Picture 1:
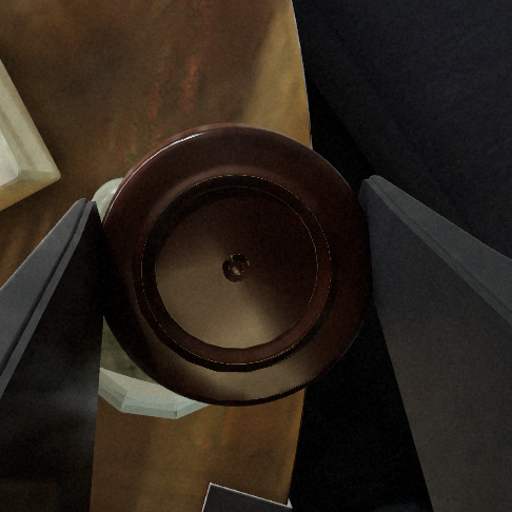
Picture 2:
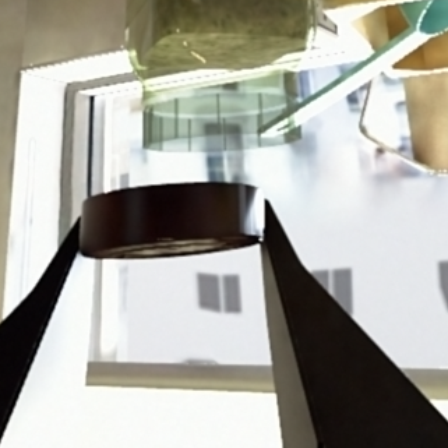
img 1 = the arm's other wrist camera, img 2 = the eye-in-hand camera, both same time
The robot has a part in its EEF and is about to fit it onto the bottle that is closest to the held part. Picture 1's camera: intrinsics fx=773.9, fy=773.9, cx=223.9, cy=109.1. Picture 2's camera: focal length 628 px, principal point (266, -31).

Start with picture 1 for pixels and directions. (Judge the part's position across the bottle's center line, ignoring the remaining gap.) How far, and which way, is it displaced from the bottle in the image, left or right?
11.7 mm right
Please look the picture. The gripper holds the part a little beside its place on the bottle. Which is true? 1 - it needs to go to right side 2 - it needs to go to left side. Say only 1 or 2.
2
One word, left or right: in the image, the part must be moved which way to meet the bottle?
left
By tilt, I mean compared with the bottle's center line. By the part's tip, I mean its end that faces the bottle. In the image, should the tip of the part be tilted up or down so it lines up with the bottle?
down
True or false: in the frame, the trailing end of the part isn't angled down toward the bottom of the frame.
False
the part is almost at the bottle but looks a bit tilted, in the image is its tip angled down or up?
its tip is angled up.
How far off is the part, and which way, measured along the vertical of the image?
11.4 mm toward the top
